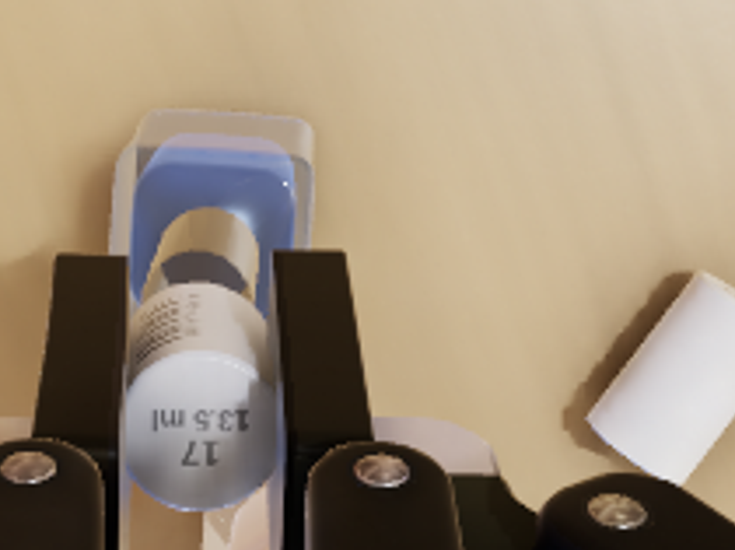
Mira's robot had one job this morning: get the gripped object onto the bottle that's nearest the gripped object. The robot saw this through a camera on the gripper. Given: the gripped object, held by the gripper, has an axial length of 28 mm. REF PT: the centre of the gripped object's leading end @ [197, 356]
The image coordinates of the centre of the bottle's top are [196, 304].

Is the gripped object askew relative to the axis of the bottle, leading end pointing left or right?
left
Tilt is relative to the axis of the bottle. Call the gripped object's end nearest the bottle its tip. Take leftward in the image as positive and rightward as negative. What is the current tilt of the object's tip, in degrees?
4°
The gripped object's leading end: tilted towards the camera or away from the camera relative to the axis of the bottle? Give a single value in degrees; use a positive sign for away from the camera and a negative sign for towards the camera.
1
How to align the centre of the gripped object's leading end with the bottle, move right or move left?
left
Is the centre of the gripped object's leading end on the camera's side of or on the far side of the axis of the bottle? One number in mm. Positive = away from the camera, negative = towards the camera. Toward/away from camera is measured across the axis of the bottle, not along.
3
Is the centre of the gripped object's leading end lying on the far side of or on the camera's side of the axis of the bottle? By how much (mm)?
far side, 3 mm
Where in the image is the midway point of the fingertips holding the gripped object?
[199, 342]
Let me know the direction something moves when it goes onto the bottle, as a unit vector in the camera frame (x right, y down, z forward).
[0.09, -0.30, 0.95]
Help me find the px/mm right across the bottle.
8.5
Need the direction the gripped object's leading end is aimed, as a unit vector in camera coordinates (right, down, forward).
[0.02, -0.29, 0.96]
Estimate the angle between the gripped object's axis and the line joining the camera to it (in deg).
16°
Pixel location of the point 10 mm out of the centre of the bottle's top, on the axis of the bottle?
[191, 326]
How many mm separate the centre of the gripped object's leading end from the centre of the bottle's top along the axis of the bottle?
Can't tell exactly when looking along the axis: roughly 2 to 23 mm. A side view would help.
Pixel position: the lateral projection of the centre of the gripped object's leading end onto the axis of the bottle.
[190, 329]
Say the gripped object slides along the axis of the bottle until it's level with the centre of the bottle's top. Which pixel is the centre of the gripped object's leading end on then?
[203, 330]
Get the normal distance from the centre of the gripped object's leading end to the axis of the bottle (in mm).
3 mm
